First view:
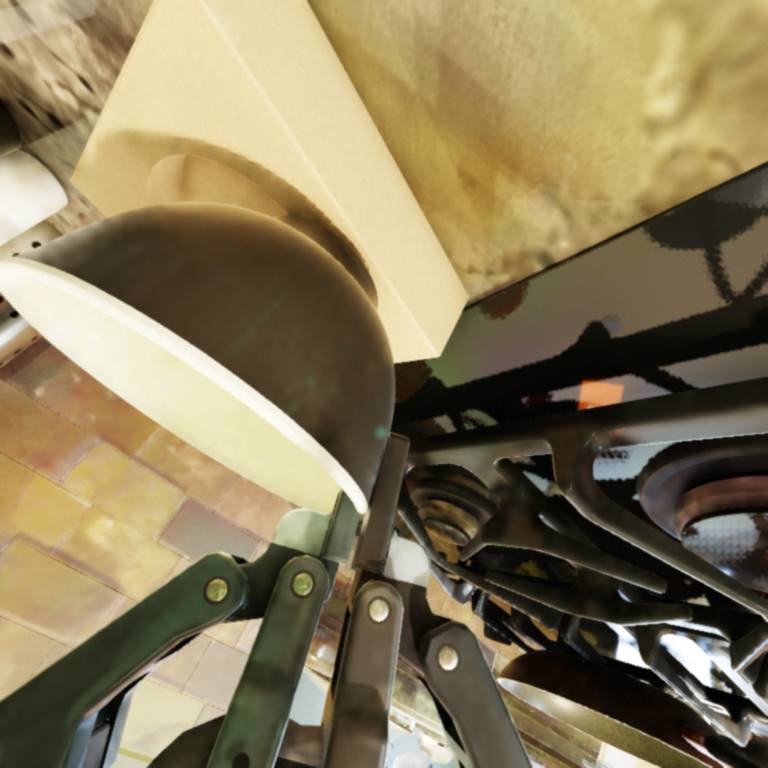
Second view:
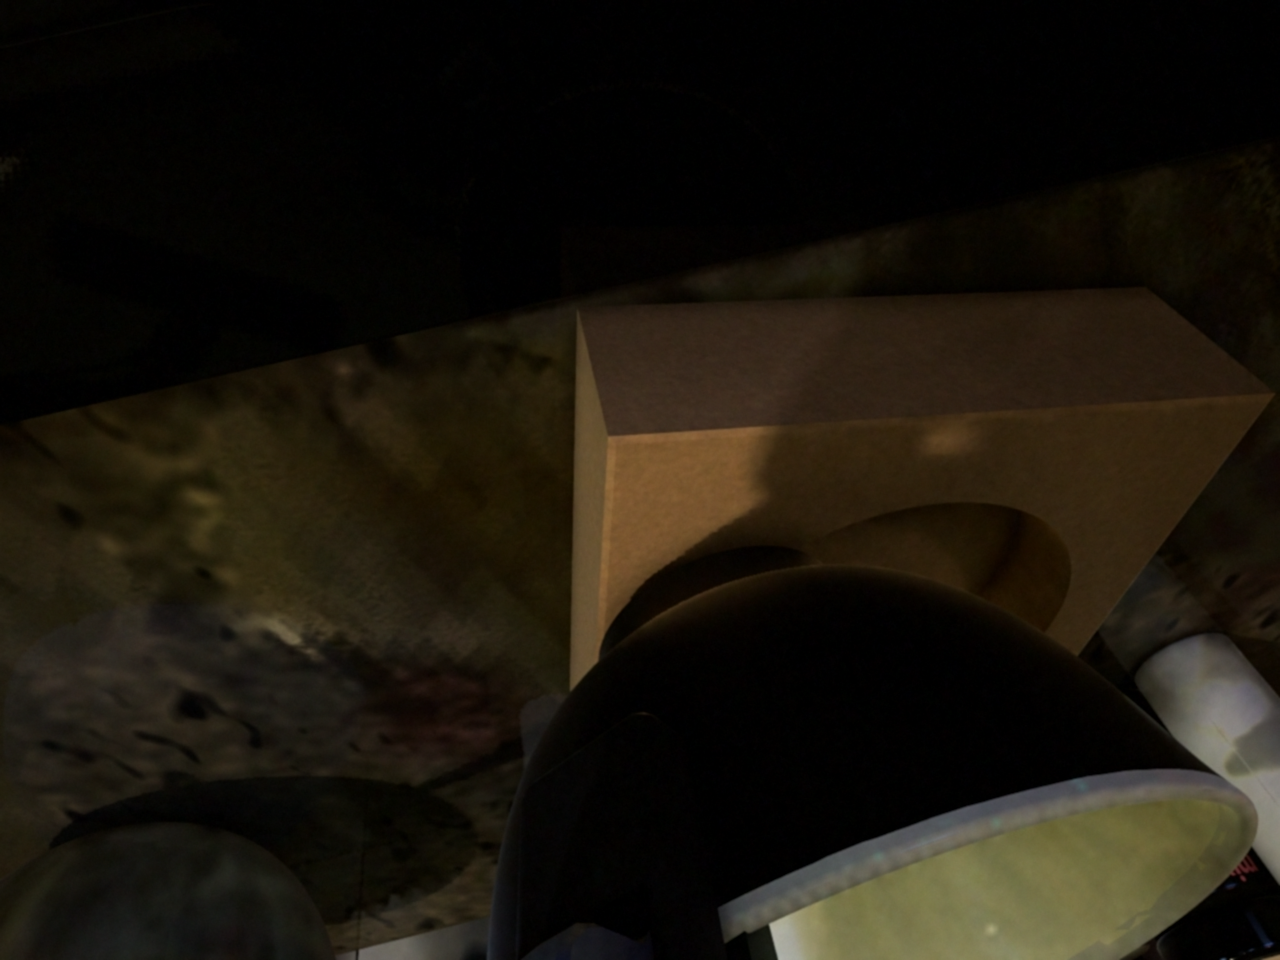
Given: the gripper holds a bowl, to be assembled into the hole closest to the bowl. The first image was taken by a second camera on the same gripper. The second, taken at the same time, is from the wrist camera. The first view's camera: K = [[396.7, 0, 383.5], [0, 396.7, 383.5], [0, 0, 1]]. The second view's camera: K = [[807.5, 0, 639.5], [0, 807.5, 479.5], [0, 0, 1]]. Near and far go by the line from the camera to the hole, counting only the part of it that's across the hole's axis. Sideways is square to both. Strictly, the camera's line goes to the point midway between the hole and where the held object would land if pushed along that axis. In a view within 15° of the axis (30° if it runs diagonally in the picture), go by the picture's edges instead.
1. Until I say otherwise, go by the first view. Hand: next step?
Swing the bowl's back end 5° to the near side, pivoting on its leading end. Move the bowl 24 mm left and 37 mm to the far side. Then slide it straight in.
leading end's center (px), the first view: (317, 277)
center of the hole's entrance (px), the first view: (241, 266)
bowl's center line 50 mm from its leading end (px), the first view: (234, 378)
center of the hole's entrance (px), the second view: (878, 642)
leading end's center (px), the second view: (720, 635)
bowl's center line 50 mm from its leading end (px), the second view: (826, 882)
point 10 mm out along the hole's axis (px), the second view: (896, 680)
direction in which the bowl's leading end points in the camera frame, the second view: [-0.27, -0.65, 0.72]
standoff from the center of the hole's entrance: 4 mm
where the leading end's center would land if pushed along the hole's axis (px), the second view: (715, 619)
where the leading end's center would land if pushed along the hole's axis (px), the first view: (323, 271)
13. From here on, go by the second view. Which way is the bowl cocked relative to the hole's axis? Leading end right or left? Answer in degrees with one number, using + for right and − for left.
-5
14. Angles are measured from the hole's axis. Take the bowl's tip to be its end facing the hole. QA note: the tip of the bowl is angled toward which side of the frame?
Left
